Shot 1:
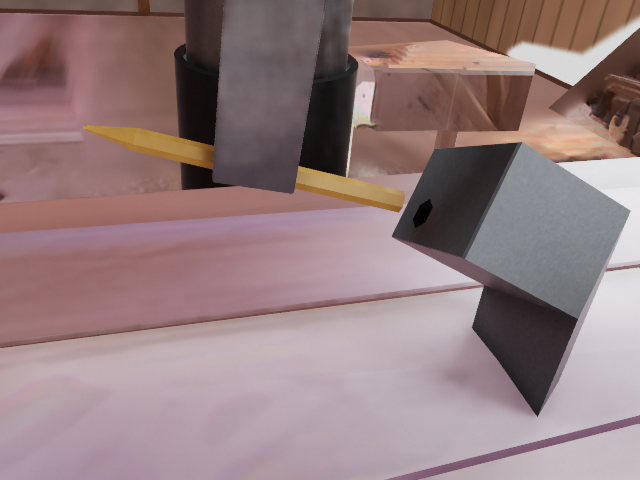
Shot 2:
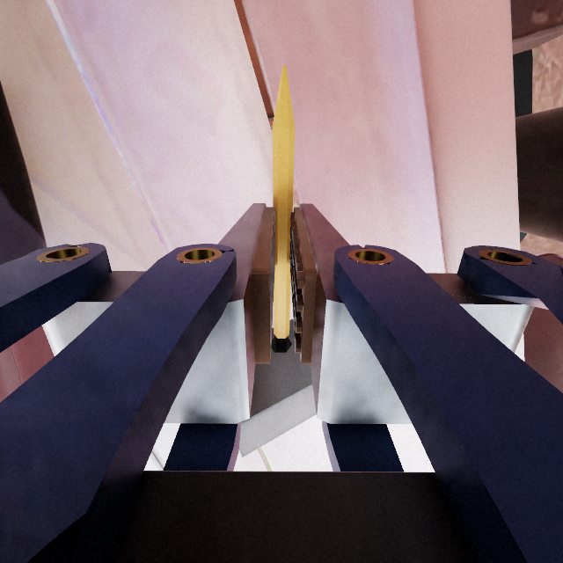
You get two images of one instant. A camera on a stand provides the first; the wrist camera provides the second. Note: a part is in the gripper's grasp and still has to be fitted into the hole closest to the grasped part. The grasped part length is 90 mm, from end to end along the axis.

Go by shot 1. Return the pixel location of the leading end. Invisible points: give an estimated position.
(401, 201)

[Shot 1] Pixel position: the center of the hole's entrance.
(422, 213)

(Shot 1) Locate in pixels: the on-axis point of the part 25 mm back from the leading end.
(318, 182)

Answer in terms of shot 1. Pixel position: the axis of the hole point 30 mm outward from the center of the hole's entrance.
(335, 166)

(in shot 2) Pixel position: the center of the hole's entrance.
(280, 343)

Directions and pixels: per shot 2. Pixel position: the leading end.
(281, 333)

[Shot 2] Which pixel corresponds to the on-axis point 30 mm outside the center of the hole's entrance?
(280, 298)

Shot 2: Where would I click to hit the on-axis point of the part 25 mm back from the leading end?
(282, 281)

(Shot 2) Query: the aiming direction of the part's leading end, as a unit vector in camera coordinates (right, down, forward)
[-0.01, 0.86, 0.51]

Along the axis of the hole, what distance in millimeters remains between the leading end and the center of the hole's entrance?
7.4 mm

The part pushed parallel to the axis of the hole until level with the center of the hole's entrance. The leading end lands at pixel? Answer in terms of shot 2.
(281, 343)

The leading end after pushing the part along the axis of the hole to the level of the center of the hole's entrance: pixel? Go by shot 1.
(421, 213)

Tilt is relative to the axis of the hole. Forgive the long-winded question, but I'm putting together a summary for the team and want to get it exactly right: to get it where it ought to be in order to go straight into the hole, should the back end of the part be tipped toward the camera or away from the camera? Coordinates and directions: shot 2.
Toward

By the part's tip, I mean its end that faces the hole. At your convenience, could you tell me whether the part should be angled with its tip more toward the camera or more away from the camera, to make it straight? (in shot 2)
Away
